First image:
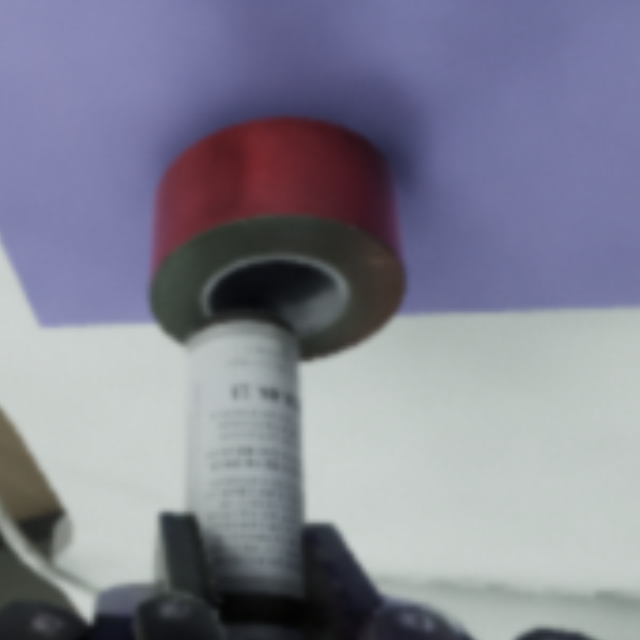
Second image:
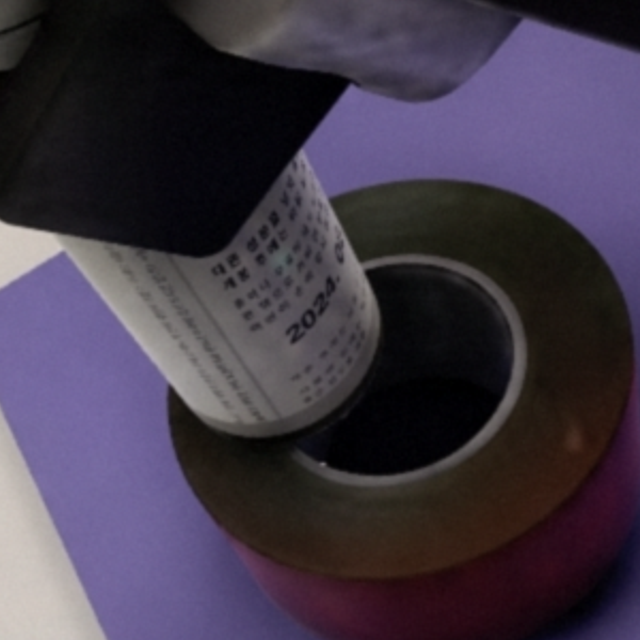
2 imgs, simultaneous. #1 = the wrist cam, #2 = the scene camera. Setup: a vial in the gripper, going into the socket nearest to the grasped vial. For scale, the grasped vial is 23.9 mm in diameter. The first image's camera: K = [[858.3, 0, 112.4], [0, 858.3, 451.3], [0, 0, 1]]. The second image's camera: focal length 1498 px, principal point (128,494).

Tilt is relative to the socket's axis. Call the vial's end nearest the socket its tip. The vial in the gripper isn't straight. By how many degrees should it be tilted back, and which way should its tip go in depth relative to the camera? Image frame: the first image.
3°, tip away from the camera
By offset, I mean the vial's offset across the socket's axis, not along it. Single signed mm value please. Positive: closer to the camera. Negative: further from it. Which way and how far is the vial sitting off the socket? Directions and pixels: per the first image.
-9
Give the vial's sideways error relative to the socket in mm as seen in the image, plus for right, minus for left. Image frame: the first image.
-7 mm
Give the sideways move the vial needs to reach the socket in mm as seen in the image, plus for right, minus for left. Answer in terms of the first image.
+7 mm
